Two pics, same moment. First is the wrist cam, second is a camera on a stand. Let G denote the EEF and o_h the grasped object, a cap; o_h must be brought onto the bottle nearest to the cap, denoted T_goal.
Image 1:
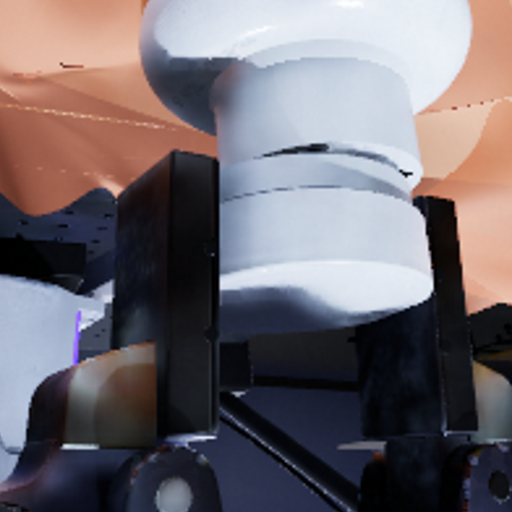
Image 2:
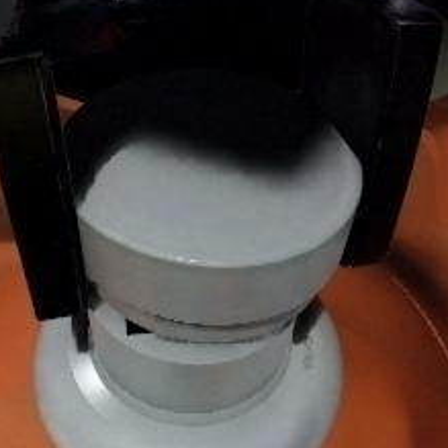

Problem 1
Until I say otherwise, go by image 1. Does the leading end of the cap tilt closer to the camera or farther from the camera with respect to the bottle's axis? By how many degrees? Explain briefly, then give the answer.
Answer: If it were straight, the cap would be seen about 69° from end-on
It's seen about 69° from end-on
Its rear end leans 69 - 69 = 0°
So: 0 deg
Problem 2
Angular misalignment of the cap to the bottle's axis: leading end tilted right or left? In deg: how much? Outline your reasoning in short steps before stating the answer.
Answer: Leading end at x=295, y=202
10 mm back along its center line: x=300, y=262
If it were straight, that would be at x=301, y=262
The difference has a component of 1.2 px left
At about 6.47 px/mm, that's 1.2 / 6.47 = 0.2 mm
Its rear end leans asin(0.2 / 10) = 1° that way, so its leading end points right
So: right, 1 deg
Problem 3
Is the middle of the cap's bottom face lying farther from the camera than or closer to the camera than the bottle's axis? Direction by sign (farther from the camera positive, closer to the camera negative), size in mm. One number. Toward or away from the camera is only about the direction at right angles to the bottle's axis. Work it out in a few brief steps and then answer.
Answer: Image 1: leading end at x=295, y=202, bottle at x=321, y=185
Image 2: leading end at x=203, y=236, bottle at x=193, y=266
Let g be the gap along the axis, d the offset away from image 1's camera, and s the offset to the right in image 1
s ≈ -4.3 mm
In image 1 it looks 2.2 mm out along the axis: 0.93 g + 0.37 d + 0.01 s = 2.2
In image 2 it looks 1.3 mm across the axis (right is positive): -0.78 d - 0.63 s = 1.3
Solving: g = 1.7 mm, d = 1.8 mm
So: 1.8
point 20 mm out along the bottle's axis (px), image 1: x=334, y=310
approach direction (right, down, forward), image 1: [-0.10, -0.91, 0.41]
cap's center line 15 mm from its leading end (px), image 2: x=208, y=154
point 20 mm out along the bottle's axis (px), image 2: x=195, y=156
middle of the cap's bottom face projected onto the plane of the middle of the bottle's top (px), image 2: x=203, y=244
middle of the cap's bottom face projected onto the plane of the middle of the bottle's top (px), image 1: x=294, y=192
